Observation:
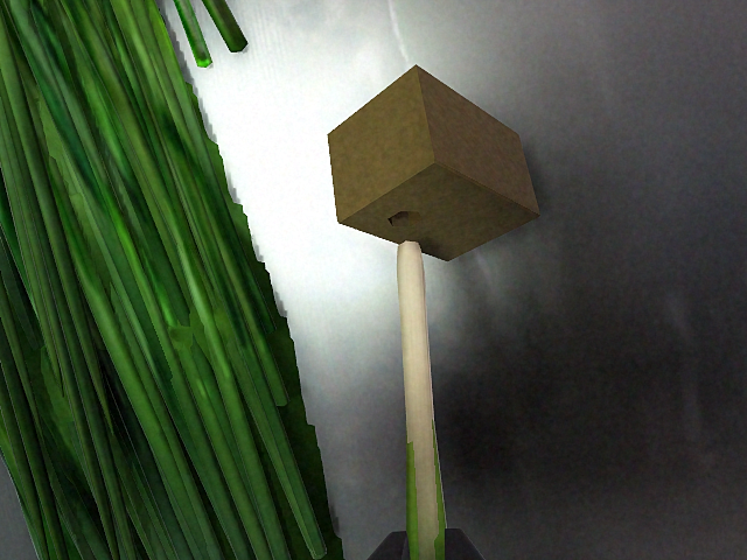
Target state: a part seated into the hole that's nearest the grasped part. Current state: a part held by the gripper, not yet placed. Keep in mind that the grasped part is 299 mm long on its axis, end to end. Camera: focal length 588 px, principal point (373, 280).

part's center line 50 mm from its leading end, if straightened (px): (442, 448)
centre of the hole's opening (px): (405, 219)
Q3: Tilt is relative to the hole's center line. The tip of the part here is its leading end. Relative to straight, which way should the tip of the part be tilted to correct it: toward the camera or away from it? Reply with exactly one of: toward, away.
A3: toward
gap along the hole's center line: 7.1 mm
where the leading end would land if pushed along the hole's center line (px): (404, 218)
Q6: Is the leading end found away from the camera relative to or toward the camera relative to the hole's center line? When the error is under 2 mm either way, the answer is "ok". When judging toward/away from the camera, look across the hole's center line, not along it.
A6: ok
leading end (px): (408, 243)
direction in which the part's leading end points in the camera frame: [-0.02, -0.83, 0.55]
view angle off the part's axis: 53°
